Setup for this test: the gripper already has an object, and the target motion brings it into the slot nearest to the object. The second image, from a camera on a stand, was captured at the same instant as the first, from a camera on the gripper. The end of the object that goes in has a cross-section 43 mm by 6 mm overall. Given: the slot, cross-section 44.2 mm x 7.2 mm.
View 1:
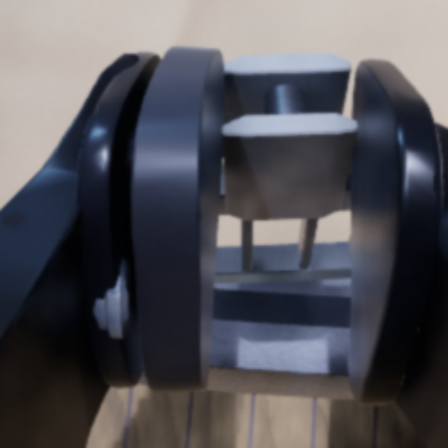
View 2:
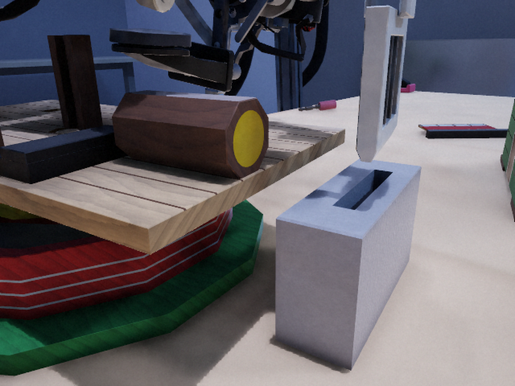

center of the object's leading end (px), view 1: [273, 274]
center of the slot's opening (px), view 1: [280, 308]
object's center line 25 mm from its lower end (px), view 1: [278, 223]
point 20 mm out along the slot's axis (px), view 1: [283, 275]
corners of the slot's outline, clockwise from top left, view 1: [181, 285], [381, 298], [380, 329], [177, 316]
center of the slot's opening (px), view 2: [366, 186]
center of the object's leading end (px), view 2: [377, 147]
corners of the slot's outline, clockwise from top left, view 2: [332, 205], [374, 169], [393, 172], [354, 210]
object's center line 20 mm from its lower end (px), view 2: [383, 86]
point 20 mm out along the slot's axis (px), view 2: [370, 130]
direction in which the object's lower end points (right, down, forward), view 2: [0.02, 0.94, 0.35]
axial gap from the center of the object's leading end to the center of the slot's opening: 14.1 mm
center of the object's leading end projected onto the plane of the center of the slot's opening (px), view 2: [374, 186]
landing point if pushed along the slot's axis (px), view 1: [272, 298]
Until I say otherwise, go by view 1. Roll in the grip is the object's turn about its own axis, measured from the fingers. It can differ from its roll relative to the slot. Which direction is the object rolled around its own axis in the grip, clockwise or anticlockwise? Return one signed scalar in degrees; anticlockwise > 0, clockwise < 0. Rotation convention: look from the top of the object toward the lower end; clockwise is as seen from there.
5
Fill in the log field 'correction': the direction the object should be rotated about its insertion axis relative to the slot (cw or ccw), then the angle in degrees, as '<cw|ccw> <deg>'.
cw 6
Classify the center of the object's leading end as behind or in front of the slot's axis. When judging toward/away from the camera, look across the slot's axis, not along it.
behind
